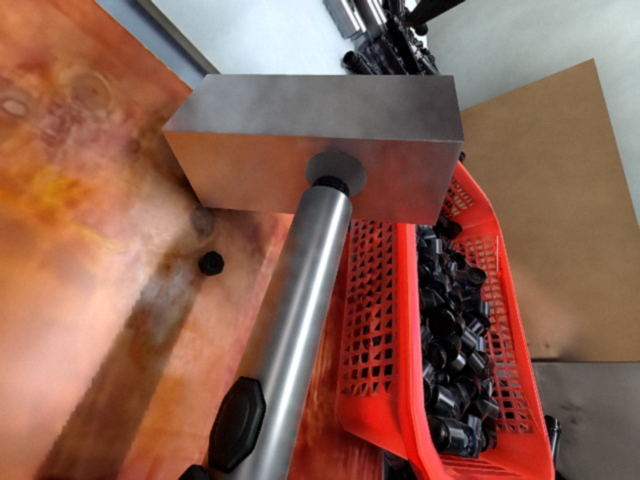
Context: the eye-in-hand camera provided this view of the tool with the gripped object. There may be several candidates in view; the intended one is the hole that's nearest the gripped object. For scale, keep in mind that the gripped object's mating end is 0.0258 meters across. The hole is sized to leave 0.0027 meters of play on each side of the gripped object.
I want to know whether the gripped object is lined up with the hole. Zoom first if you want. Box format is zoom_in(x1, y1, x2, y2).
zoom_in(180, 70, 490, 380)
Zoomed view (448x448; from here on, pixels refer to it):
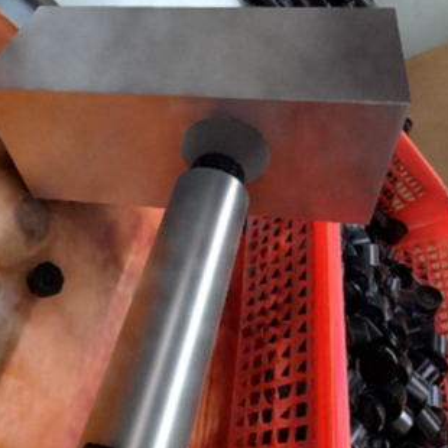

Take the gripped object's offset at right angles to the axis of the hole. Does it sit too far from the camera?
Yes.

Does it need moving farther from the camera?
No.

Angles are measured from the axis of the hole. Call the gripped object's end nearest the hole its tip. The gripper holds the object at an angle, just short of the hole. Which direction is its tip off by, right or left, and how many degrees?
Right, 4 degrees

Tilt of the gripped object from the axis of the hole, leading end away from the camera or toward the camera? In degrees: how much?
Toward, 4°

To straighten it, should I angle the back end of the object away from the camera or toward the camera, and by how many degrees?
Toward the camera, 4 degrees

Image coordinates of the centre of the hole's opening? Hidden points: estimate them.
(224, 154)

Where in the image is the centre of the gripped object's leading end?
(219, 170)

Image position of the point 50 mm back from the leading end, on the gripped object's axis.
(181, 293)

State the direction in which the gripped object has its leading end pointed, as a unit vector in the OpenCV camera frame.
[0.24, -0.81, 0.53]

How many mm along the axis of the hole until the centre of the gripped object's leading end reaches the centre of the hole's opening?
3.0 mm

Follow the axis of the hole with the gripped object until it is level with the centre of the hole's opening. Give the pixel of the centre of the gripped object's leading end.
(220, 164)
